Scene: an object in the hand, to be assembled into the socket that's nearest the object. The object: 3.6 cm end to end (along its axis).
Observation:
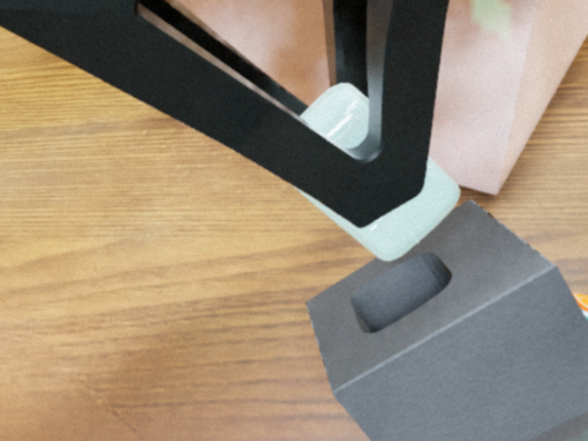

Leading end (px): (416, 219)
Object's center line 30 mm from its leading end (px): (329, 139)
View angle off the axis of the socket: 57°
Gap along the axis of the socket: 12 mm
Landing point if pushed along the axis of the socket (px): (441, 258)
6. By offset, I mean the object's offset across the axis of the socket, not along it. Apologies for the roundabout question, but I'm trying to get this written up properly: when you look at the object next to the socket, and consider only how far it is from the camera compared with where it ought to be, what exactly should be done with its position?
Move it closer to the camera
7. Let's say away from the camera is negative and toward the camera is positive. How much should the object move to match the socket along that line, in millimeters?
+2 mm
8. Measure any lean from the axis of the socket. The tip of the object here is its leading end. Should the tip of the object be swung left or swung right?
It should be swung left.
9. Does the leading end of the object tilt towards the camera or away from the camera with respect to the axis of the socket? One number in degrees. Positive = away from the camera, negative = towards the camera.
12
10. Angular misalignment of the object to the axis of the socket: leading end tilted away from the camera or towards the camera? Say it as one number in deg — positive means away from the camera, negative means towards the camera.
12
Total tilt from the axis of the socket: 16°
